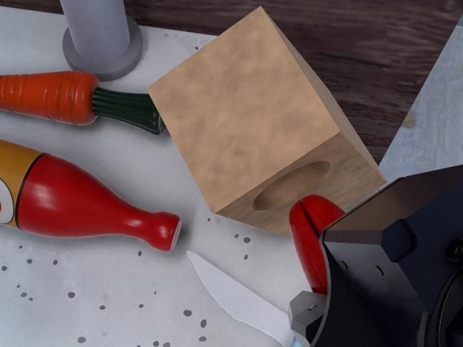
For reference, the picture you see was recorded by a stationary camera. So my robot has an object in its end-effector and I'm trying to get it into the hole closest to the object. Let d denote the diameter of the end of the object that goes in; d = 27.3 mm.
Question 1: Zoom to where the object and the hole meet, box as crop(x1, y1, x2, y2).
crop(200, 110, 350, 260)
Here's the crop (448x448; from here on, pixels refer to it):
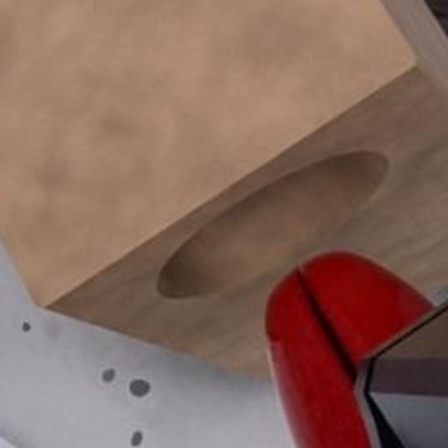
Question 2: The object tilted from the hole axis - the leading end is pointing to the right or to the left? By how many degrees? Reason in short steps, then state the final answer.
Leading end at (299,265)
10 mm back along its center line: (347,338)
If it were straight, that would be at (342,339)
The difference has a component of 3.9 px to the right
At about 8.84 px/mm, that's 3.9 / 8.84 = 0.4 mm
Its rear end leans asin(0.4 / 10) = 2° that way, so its leading end points to the left
=> left, 2 degrees
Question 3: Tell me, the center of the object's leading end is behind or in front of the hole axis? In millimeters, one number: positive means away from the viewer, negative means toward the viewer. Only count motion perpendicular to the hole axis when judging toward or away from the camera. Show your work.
Leading end at (299,265), hole at (273,227)
Gap along the axis ≈ 5.5 mm
Pushed straight in, it lands at (275,225)
Its miss has a component of 0.3 px toward the viewer
Scale that way ≈ 2.46 px/mm
Offset = 0.3 / 2.46 = 0.1 mm
=> -0.1
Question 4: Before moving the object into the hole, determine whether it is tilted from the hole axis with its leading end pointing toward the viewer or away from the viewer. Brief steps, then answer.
Leading end at (299,265)
10 mm back along its center line: (347,338)
If it were straight, that would be at (342,339)
The difference has a component of 3.7 px away from the viewer
At about 1.98 px/mm, that's 3.7 / 1.98 = 1.9 mm
Its rear end leans asin(1.9 / 10) = 11° that way, so its leading end points toward the viewer
=> toward
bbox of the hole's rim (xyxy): [157, 151, 388, 299]
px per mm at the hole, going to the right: 8.7
